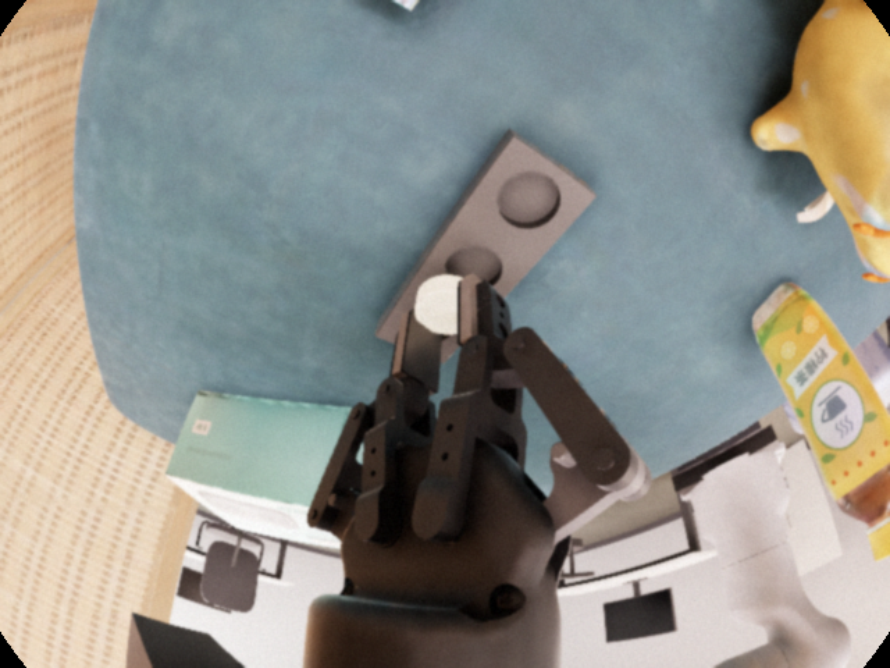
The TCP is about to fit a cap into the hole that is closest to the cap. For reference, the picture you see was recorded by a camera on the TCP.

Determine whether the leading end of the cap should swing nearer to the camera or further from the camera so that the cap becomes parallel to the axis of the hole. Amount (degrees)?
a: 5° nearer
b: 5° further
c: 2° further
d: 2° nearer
b
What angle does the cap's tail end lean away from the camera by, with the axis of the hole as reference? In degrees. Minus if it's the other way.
5
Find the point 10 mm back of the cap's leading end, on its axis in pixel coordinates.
[447, 312]
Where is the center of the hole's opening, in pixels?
[473, 269]
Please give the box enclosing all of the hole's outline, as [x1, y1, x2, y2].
[444, 245, 502, 292]
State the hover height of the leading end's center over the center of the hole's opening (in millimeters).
21.8 mm
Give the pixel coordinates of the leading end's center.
[447, 296]
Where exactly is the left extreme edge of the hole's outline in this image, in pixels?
[444, 270]
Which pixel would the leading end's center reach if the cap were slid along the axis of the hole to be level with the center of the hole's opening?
[448, 270]
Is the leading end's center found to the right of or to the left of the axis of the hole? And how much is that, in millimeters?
Left, 12.9 mm
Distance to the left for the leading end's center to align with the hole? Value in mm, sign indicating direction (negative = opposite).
-12.9
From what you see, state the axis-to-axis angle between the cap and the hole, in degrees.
5°
